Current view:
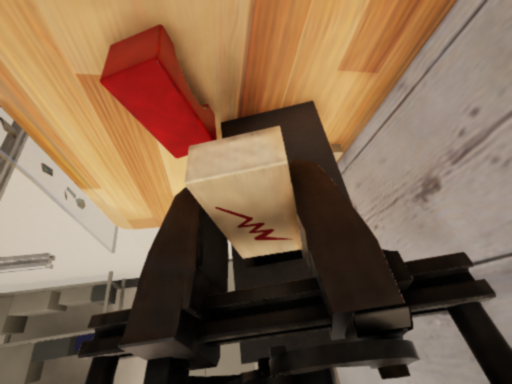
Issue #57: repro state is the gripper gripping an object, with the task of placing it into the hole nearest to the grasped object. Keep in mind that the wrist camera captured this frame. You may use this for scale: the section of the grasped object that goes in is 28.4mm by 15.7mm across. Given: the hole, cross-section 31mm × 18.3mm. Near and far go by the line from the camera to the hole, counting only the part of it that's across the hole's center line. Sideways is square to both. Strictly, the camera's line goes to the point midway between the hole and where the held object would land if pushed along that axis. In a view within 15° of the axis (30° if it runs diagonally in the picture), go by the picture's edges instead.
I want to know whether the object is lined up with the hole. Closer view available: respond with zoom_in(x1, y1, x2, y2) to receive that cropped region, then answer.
zoom_in(190, 140, 370, 320)
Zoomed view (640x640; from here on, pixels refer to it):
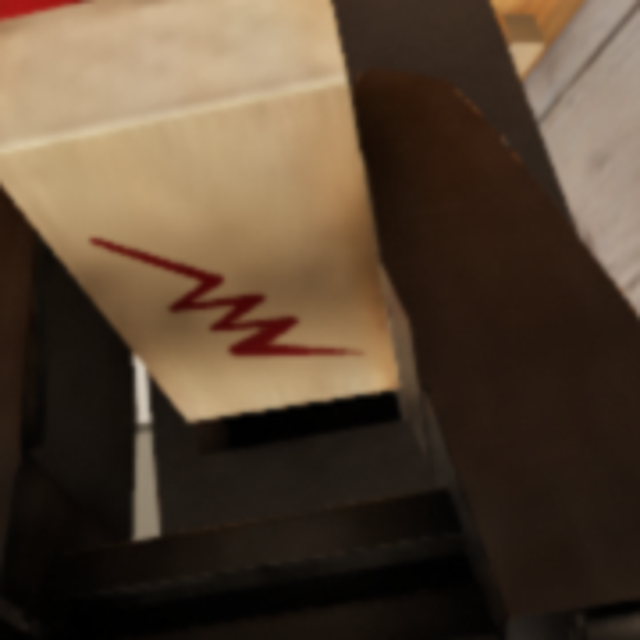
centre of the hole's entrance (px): x=293, y=374
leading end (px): x=286, y=354
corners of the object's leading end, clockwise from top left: x=184, y=320, x=379, y=287, x=400, y=391, x=189, y=424
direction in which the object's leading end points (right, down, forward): [0.21, 0.56, 0.80]
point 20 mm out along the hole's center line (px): x=276, y=333
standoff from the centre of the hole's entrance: 10.5 mm
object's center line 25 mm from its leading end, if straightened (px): x=259, y=290
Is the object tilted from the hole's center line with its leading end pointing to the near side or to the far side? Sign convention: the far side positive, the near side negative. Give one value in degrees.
-7.2
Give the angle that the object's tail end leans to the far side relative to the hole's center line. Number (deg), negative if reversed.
7.2
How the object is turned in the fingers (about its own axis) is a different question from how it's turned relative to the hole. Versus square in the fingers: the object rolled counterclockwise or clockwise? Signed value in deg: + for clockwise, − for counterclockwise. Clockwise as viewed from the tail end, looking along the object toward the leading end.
1.6
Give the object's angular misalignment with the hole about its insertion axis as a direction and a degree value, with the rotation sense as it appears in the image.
clockwise 1.9 deg
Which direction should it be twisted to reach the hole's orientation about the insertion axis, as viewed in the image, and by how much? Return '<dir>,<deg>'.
counterclockwise,1.9
